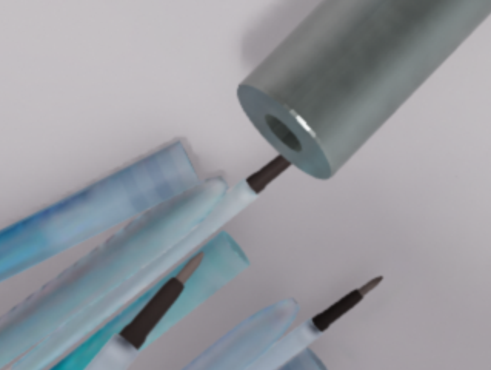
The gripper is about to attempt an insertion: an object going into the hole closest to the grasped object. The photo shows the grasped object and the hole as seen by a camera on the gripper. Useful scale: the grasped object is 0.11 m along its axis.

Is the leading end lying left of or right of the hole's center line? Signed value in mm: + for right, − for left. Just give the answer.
5
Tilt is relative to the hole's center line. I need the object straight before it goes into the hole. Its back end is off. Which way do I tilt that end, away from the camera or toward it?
Away from the camera.
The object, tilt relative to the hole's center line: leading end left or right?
Left
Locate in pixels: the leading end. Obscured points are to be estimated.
(203, 252)
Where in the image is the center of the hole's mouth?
(283, 133)
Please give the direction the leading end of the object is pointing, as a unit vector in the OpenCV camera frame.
[0.63, -0.76, 0.16]
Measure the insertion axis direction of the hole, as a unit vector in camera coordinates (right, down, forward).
[0.70, -0.71, 0.05]
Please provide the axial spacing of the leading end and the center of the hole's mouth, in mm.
25 mm
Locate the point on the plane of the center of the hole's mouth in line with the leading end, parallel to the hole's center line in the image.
(302, 150)
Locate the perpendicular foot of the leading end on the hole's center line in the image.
(184, 234)
